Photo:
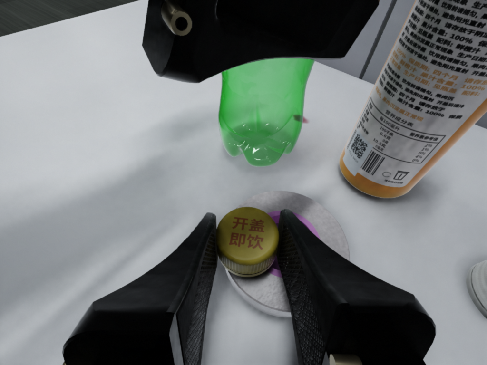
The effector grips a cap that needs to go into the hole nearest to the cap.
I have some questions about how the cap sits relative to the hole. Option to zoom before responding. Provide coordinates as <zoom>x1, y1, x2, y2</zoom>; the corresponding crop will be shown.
<zoom>90, 95, 360, 365</zoom>
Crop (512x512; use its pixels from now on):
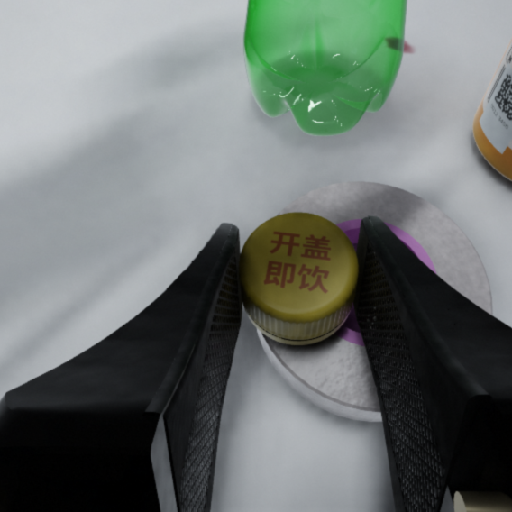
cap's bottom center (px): [297, 288]
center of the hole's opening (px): [370, 277]
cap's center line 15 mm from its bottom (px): [298, 263]
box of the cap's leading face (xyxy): [241, 239, 353, 345]
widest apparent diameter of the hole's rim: 117 px
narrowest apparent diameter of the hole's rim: 103 px
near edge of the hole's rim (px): [360, 333]
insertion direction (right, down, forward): [-0.02, 0.61, 0.79]
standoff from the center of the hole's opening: 3.7 mm
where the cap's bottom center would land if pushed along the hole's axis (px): [297, 293]
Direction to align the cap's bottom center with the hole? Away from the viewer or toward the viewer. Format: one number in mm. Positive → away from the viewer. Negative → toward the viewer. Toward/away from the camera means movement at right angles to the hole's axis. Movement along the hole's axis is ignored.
10.3
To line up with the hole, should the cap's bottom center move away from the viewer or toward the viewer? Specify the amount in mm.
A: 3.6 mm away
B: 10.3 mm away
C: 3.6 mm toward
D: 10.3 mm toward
B
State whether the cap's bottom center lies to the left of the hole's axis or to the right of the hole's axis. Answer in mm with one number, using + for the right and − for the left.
-19.0
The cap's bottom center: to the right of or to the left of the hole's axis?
left
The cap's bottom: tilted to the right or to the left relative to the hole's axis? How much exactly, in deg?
right, 1°
